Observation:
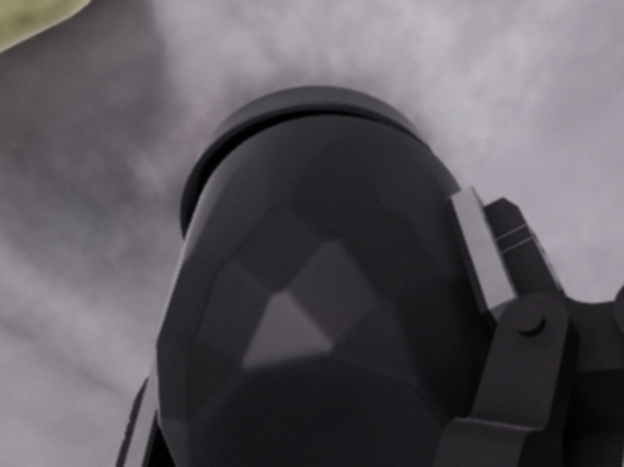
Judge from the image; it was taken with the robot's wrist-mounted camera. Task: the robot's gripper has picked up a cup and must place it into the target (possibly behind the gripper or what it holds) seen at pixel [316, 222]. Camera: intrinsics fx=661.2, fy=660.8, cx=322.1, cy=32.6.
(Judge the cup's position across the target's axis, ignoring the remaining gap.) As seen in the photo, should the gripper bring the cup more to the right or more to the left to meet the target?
It should bring it more to the left.
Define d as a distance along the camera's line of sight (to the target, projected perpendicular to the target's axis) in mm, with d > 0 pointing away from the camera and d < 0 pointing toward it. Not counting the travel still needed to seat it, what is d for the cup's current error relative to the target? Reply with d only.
-9.9
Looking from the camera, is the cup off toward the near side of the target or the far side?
Near side
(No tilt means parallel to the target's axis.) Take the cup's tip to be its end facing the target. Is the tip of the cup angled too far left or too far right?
Too far right
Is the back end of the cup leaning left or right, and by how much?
Left, 4°
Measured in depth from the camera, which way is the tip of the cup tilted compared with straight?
Away from the camera
